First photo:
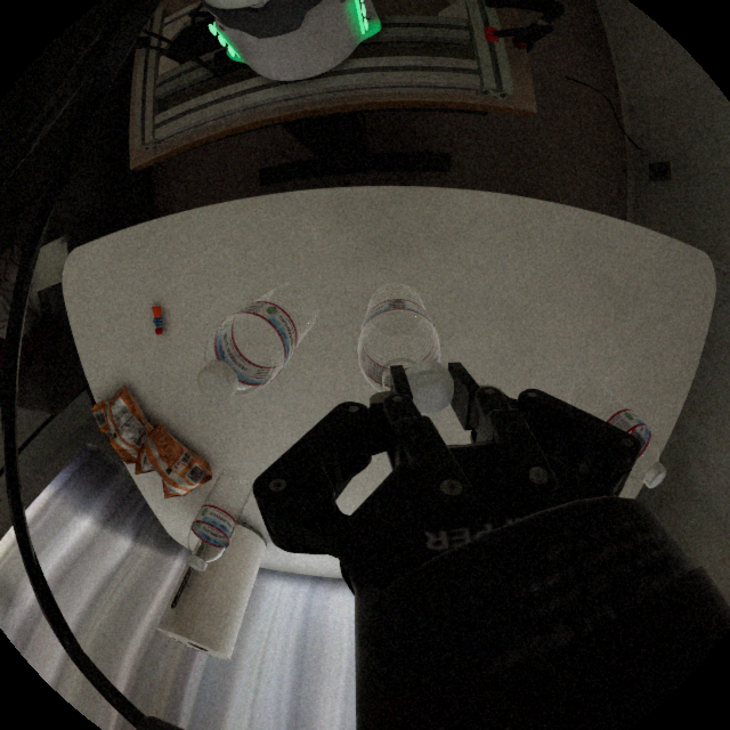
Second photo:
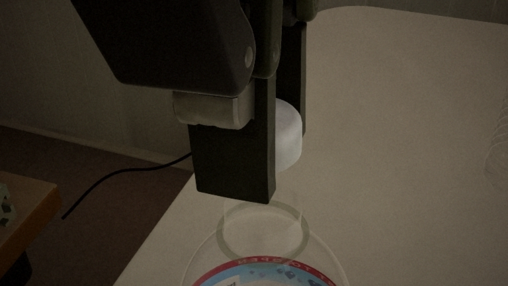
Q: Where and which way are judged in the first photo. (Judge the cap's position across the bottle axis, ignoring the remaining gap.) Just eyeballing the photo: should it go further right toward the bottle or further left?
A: It should go further left.
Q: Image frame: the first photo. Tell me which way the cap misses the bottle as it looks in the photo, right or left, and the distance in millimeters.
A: Right, 14 millimeters
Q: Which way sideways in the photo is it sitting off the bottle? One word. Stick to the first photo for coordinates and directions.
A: right
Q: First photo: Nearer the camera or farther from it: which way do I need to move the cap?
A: Farther from it.
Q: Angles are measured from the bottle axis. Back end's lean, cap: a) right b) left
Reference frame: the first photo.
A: a
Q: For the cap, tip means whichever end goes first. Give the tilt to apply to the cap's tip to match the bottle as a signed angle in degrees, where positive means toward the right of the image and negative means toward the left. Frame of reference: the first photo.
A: +4.6°
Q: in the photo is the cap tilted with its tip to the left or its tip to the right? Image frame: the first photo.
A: left
